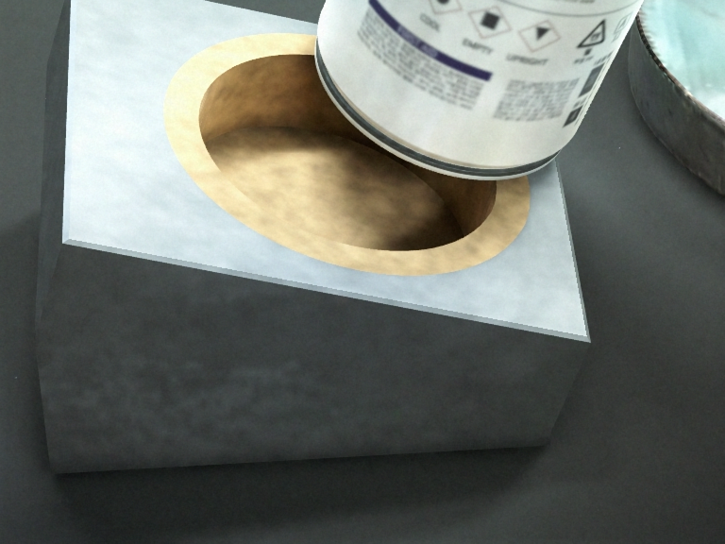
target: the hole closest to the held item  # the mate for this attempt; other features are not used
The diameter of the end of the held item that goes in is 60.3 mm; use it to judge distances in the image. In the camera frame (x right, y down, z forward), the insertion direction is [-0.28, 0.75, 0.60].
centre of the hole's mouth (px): (349, 149)
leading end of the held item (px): (442, 86)
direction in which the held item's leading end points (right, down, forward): [-0.32, 0.68, 0.65]
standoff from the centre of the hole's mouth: 3 mm
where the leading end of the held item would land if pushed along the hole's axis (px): (437, 97)
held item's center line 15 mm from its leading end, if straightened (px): (463, 30)
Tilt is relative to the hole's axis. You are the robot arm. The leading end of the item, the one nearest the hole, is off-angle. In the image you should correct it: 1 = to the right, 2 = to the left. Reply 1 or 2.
1
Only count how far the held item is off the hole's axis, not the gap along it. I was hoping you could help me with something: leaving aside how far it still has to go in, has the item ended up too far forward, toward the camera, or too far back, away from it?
back
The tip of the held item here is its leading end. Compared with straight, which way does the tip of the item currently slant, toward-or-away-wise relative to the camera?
Away from the camera
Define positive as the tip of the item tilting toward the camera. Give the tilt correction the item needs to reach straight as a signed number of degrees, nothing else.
4
